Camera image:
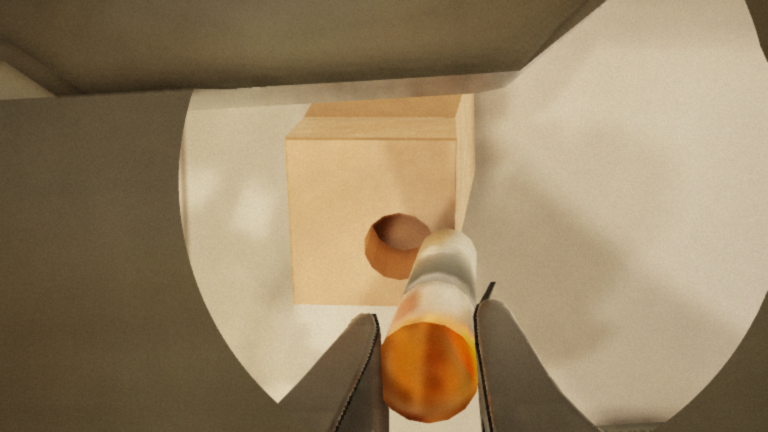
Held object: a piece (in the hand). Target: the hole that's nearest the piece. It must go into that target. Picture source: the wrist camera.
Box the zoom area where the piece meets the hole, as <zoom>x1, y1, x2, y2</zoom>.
<zoom>320, 162, 590, 432</zoom>
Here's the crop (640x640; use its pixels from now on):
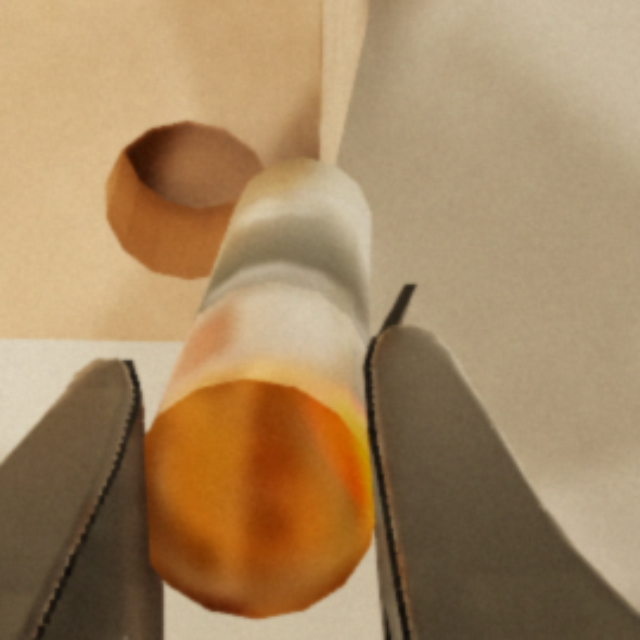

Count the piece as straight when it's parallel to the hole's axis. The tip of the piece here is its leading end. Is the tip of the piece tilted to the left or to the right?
The tip is tilted to the right.

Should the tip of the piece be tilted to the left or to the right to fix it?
The tip should be tilted to the left.

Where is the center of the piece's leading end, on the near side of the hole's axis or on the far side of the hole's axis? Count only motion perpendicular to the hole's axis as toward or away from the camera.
Far side

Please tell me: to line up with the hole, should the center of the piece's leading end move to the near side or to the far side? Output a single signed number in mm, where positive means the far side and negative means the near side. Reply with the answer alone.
-1

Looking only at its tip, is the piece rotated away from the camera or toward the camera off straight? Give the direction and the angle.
Away from the camera, 8°

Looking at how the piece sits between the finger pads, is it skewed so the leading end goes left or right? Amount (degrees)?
0 deg
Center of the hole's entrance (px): (188, 201)
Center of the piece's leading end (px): (302, 223)
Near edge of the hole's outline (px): (193, 120)
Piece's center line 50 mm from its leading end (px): (277, 361)
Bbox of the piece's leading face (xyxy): [235, 155, 370, 290]
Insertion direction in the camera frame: [0.08, -0.31, 0.95]
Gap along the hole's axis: 1 mm
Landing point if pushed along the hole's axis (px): (302, 219)
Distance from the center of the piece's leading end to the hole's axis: 12 mm
